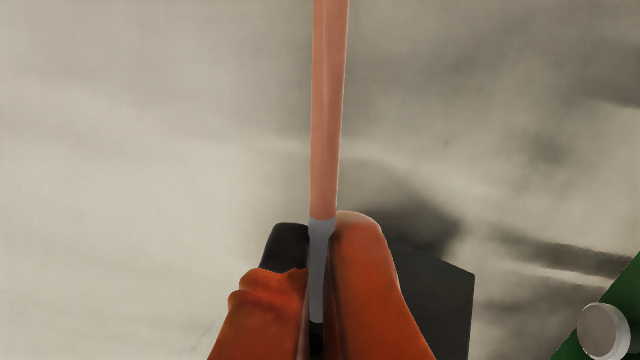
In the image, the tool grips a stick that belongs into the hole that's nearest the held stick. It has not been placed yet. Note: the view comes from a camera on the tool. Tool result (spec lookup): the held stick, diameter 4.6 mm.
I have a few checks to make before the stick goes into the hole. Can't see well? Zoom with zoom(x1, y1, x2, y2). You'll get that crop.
zoom(200, 180, 380, 360)
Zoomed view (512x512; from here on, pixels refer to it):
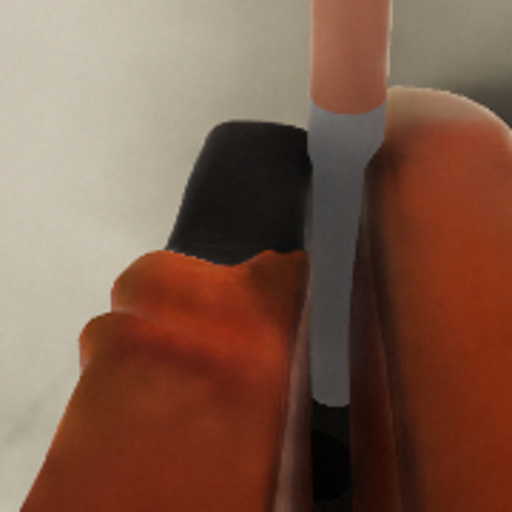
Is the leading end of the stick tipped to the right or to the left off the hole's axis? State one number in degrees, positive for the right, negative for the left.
11
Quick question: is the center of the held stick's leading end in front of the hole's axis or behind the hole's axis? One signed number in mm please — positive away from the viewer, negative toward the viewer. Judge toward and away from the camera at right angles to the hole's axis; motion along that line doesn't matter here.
-0.2
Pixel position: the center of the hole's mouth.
[316, 464]
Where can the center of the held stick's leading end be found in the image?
[335, 391]
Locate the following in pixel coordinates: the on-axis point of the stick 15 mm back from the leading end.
[342, 226]
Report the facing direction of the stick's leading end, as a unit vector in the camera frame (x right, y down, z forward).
[-0.03, 0.86, 0.51]
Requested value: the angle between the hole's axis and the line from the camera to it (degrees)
39 degrees
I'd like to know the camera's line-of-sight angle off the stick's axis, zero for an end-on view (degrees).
41 degrees
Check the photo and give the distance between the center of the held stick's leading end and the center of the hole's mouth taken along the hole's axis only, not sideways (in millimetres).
8.0 mm
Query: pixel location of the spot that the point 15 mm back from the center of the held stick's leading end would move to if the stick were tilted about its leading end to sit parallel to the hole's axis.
[390, 233]
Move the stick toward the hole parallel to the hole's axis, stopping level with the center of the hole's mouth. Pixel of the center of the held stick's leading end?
[310, 464]
